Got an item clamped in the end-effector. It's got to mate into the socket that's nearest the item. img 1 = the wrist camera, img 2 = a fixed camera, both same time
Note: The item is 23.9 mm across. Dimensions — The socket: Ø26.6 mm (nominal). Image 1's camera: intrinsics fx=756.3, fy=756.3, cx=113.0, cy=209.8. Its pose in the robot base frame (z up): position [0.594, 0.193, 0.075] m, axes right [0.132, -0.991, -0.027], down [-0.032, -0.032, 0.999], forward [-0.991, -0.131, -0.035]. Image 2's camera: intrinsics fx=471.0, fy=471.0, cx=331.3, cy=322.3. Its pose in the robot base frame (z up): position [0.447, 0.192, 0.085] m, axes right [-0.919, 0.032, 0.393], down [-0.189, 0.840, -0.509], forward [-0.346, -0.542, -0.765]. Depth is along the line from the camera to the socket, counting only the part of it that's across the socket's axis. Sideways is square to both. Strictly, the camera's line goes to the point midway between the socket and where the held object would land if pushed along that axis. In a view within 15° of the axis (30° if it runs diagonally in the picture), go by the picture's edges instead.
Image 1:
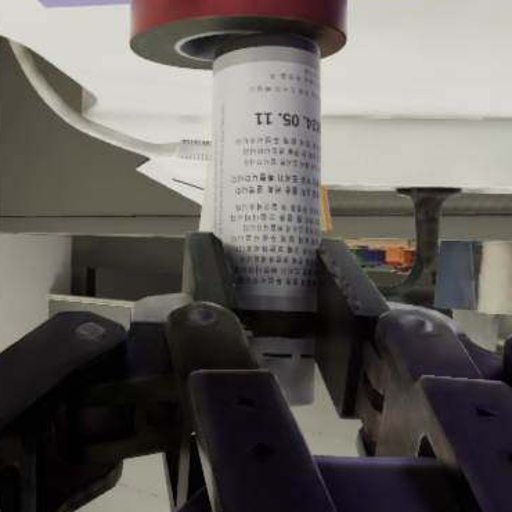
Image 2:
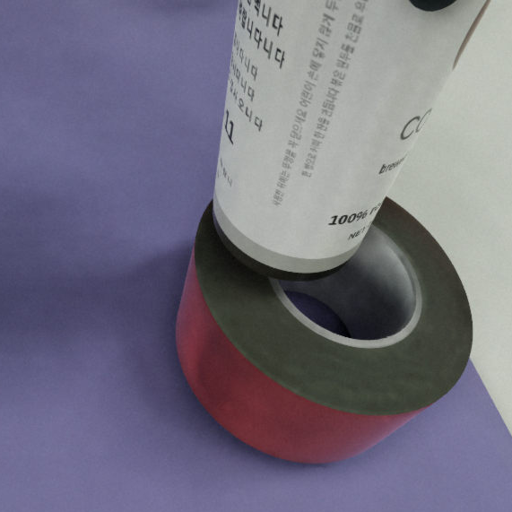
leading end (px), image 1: (266, 49)
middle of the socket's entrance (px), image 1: (236, 48)
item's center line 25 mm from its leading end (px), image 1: (265, 156)
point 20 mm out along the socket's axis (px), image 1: (234, 130)
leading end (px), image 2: (286, 227)
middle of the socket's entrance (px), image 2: (347, 271)
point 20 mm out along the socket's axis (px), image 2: (407, 187)
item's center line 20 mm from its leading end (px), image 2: (319, 123)
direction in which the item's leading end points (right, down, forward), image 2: [-0.30, 0.50, 0.81]
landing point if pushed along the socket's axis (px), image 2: (280, 239)
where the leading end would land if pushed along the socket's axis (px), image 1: (266, 35)
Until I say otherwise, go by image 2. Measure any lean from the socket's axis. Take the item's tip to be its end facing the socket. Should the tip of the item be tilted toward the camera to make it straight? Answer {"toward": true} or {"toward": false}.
{"toward": true}
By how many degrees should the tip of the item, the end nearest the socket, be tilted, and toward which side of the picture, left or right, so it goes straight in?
5° to the left
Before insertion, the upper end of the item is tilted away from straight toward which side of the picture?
Left
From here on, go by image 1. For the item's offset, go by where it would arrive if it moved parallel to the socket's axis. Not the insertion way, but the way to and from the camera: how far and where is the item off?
10.8 mm too close to the camera
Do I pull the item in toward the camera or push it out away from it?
Push it out away from the camera, 10.8 mm.
